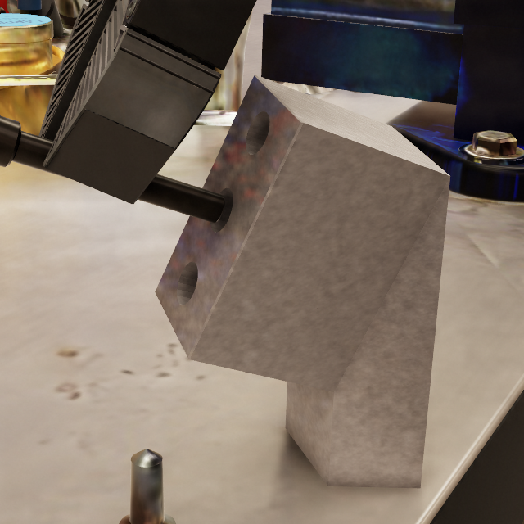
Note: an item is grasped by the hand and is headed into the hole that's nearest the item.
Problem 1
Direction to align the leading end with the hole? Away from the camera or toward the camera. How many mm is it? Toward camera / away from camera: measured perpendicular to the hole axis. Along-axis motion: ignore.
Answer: toward, 0.1 mm

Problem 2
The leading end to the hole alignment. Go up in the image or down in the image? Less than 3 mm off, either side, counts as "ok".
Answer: ok

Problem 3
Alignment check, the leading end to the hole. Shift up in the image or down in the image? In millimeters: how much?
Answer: down, 0.1 mm

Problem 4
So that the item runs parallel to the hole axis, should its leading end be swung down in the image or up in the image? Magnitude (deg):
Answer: 0°

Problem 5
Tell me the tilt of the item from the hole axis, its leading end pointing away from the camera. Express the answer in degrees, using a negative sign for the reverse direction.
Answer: -4
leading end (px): (219, 209)
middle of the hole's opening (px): (221, 210)
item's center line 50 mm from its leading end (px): (53, 157)
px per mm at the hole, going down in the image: 3.5
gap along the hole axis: 0.8 mm
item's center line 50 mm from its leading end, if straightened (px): (56, 159)
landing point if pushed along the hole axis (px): (221, 209)
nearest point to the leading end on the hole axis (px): (219, 209)
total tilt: 4°
